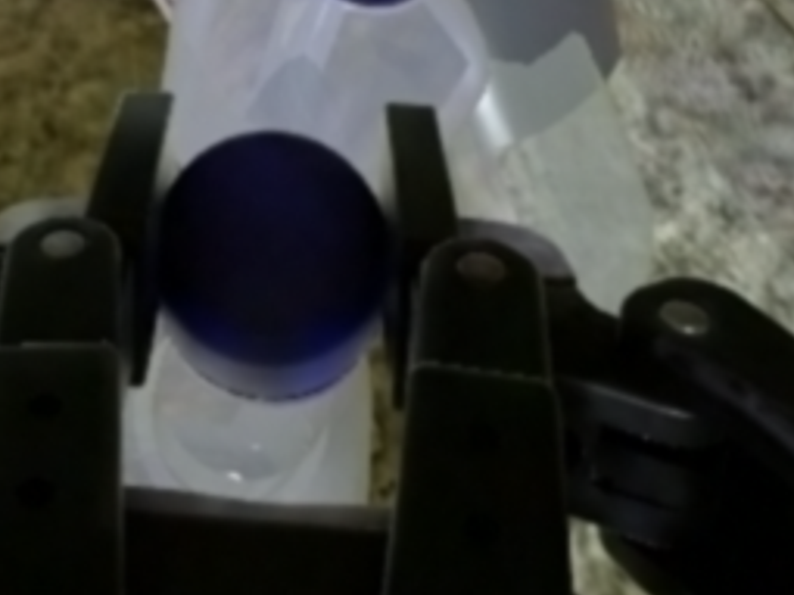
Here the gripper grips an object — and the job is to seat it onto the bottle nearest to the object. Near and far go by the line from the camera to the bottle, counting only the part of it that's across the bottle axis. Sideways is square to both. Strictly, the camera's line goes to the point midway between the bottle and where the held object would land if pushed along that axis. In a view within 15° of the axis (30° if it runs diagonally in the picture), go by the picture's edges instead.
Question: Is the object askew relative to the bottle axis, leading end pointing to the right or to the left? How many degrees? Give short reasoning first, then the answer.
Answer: Leading end at (270, 287)
20 mm back along its center line: (268, 232)
If it were straight, that would be at (295, 235)
The difference has a component of 25.2 px to the left
At about 8.25 px/mm, that's 25.2 / 8.25 = 3.1 mm
Its upper end leans asin(3.1 / 20) = 9° that way, so its leading end points to the right
Answer: right, 9°
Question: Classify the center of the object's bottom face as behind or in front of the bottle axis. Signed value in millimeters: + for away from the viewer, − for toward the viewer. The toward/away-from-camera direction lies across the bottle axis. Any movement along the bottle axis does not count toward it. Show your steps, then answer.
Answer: Leading end at (270, 287), bottle at (246, 382)
Gap along the axis ≈ 22.7 mm
Pushed straight on, it lands at (247, 335)
Its miss has a component of 41.2 px away from the viewer
Scale that way ≈ 6.7 px/mm
Offset = 41.2 / 6.7 = 6.1 mm
Answer: 6.1
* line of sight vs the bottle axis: 16°
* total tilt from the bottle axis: 10°
